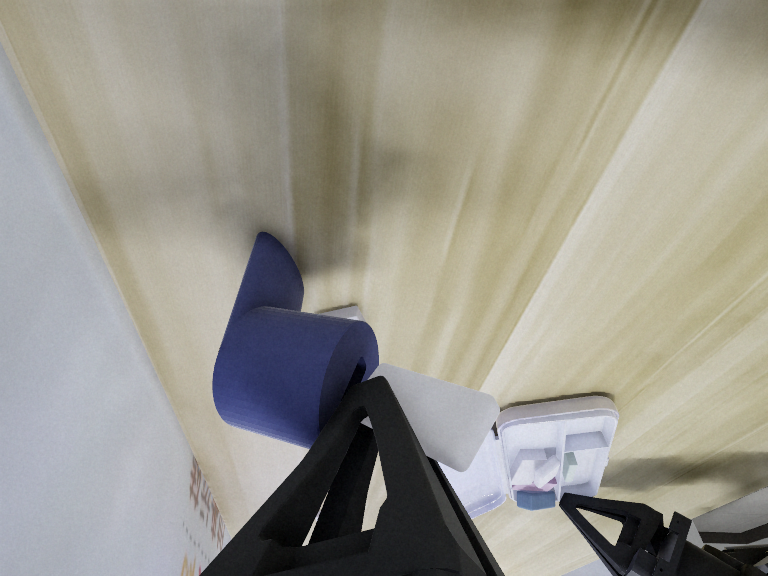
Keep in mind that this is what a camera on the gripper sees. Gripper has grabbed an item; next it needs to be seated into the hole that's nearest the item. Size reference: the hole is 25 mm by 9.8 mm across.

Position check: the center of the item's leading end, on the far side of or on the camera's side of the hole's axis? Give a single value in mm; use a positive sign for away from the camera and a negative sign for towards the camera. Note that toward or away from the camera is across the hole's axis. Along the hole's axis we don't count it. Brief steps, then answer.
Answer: Leading end at x=367, y=389, hole at x=353, y=386
Gap along the axis ≈ 6.3 mm
Pushed straight in, it lands at x=352, y=386
Its miss has a component of 0.4 px towards the camera
Scale that way ≈ 1.03 px/mm
Offset = 0.4 / 1.03 = 0.4 mm
Final answer: -0.4
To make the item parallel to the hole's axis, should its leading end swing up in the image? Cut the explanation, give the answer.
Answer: no
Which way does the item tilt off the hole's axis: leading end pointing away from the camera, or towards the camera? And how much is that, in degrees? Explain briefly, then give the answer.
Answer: If it were straight, the item would be seen about 68° from end-on
It's seen about 42° from end-on
Its tail end leans 68 - 42 = 26° towards the camera, so its leading end points away from the camera
Final answer: 26 degrees away
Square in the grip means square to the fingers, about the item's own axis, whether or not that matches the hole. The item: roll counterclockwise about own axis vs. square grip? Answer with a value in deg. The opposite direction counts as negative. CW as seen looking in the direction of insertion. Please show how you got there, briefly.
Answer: Across its leading end, its midline runs from x=348, y=414 to x=385, y=366
Square in the fingers, that would run from x=348, y=414 to x=384, y=366
So it's rolled about 1° clockwise
Final answer: -1
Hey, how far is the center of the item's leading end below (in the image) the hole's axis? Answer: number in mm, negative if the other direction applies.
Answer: -0.2
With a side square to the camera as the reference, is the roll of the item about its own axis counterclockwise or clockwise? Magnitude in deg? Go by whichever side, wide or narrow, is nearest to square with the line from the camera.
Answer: 23 degrees clockwise
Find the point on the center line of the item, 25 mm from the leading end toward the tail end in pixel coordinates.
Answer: x=413, y=407
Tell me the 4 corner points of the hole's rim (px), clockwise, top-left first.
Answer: x=361, y=353, x=367, y=367, x=344, y=421, x=336, y=409
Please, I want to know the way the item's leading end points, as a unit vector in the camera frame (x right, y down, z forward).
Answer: [-0.66, -0.06, 0.75]
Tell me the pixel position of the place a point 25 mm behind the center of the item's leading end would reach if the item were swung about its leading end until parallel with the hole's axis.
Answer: x=430, y=403
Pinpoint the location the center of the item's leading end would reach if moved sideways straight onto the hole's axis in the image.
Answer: x=367, y=390
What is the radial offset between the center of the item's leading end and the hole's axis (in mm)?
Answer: 0.4
